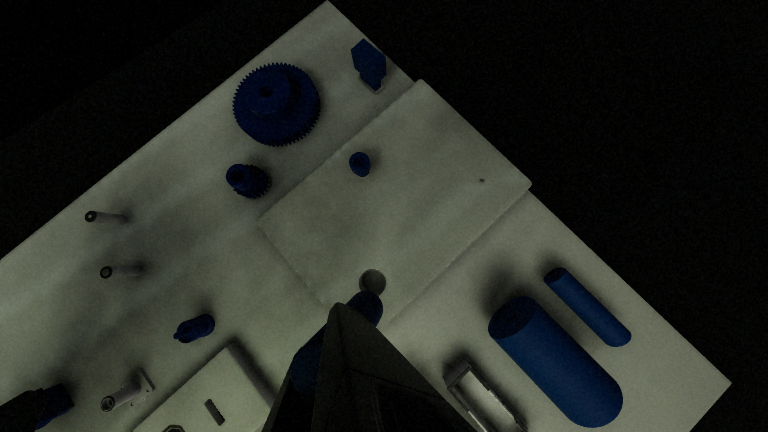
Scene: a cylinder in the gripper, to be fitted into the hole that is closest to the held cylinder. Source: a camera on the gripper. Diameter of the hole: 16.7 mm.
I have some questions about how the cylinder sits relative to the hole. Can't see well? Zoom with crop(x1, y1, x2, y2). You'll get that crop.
crop(300, 230, 400, 330)
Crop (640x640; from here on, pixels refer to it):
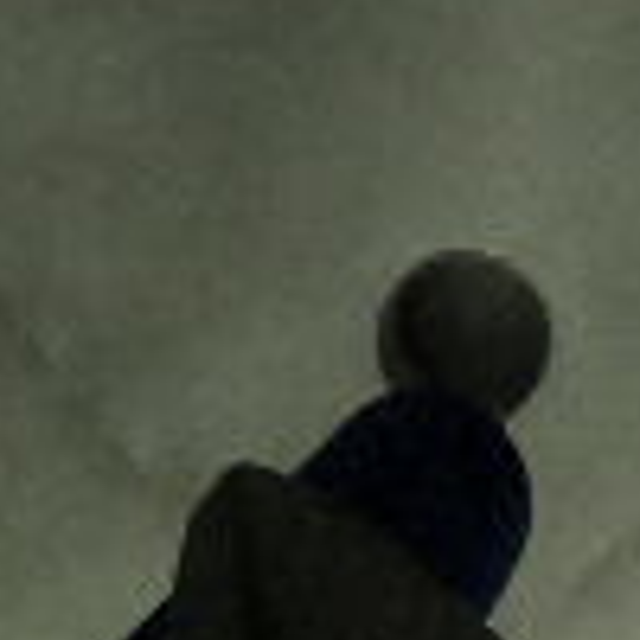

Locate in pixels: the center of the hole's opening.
(462, 338)

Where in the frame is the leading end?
(426, 497)

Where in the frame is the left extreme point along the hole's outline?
(375, 337)

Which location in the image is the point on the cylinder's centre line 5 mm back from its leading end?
(406, 523)

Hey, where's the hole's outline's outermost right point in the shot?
(550, 338)

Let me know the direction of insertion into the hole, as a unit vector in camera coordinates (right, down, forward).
[0.04, 0.15, 0.99]

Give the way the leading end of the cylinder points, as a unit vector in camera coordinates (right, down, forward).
[0.20, 0.01, 0.98]

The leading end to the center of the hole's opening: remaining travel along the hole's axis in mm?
Can't tell exactly when looking along the axis: roughly 23 to 39 mm. A side view would help.

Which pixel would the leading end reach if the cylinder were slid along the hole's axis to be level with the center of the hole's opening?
(465, 412)

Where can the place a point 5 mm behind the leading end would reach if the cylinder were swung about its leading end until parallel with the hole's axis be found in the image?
(418, 513)

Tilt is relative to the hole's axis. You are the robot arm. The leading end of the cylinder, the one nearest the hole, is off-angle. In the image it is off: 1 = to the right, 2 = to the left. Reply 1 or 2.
1

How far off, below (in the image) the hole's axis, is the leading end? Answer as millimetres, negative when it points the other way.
6.9

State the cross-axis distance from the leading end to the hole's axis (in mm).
6.9 mm
